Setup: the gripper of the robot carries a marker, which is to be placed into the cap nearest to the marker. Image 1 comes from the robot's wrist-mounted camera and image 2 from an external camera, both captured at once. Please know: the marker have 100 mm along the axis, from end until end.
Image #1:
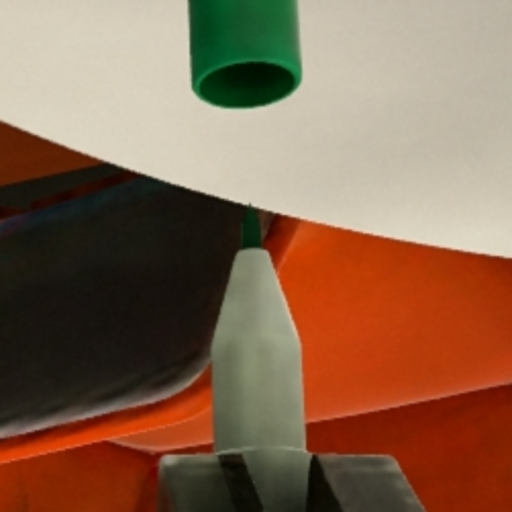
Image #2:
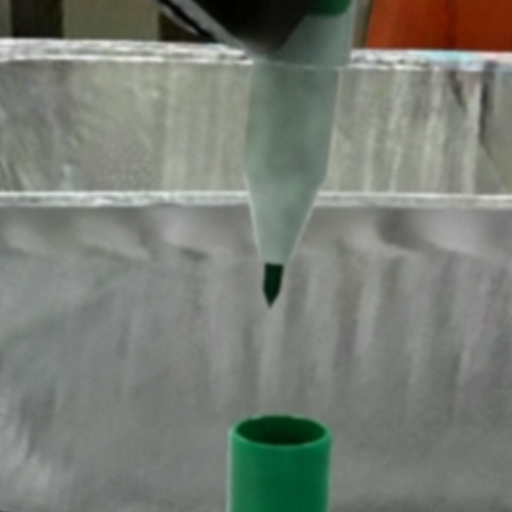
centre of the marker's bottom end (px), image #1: [250, 202]
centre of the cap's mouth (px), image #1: [246, 84]
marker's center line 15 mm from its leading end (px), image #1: [255, 355]
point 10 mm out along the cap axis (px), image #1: [251, 178]
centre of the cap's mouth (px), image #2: [280, 430]
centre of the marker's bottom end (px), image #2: [269, 310]
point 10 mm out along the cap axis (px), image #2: [283, 338]
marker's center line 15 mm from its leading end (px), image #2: [285, 161]
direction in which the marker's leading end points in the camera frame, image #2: [-0.11, 0.94, 0.31]
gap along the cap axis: 13.3 mm
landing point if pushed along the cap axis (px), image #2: [266, 434]
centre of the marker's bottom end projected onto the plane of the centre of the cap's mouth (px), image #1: [244, 75]
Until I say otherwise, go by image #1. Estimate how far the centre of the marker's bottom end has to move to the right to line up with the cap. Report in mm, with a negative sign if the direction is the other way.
0.2
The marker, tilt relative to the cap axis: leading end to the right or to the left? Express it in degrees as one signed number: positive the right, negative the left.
0.5
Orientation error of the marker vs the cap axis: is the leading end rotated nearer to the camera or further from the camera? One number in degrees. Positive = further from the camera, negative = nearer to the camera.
-5.5
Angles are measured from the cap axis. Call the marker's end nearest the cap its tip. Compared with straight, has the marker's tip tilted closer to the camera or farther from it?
Closer to the camera.
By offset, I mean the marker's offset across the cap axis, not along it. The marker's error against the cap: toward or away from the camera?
Toward
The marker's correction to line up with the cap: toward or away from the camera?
Away
